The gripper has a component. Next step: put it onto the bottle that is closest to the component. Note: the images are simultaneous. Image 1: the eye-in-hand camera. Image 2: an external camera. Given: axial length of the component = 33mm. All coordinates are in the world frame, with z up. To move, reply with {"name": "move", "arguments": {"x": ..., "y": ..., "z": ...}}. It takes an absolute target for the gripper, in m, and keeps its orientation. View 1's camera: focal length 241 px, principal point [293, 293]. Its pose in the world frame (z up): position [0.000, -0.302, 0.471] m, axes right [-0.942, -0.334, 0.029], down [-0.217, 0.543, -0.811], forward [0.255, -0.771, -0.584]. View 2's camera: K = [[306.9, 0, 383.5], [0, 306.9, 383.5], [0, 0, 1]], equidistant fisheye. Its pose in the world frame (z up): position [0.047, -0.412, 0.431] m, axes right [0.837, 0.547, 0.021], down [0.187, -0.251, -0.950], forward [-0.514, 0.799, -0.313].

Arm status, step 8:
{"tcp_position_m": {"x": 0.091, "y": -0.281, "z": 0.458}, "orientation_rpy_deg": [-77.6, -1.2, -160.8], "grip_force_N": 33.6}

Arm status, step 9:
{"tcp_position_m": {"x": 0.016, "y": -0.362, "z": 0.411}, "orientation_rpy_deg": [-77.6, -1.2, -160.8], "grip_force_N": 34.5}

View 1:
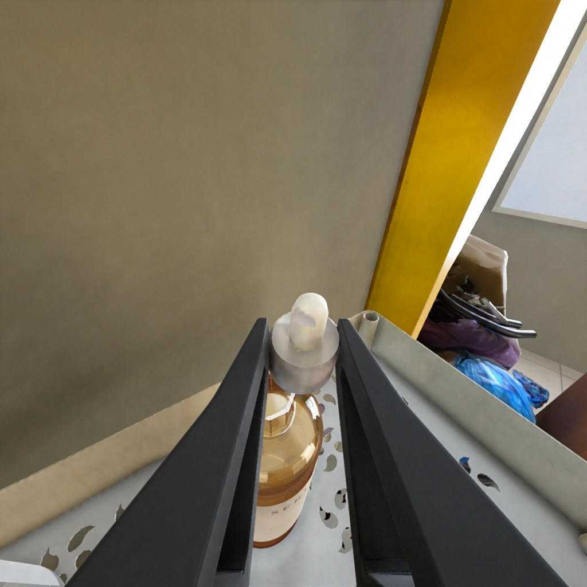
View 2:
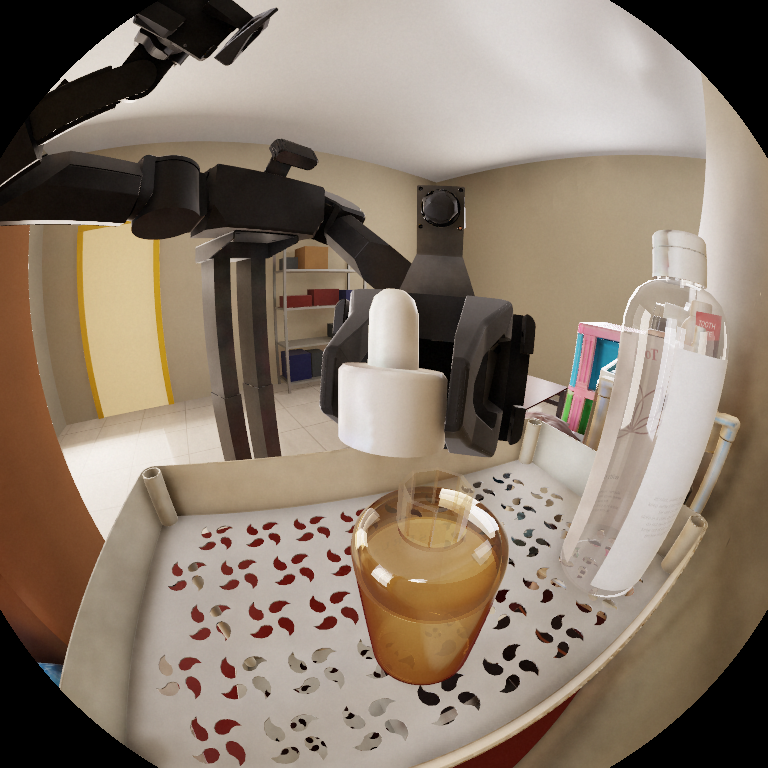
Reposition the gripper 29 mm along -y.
{"name": "move", "arguments": {"x": 0.016, "y": -0.391, "z": 0.411}}
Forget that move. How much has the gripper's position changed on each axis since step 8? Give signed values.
{"x": -0.075, "y": -0.081, "z": -0.047}
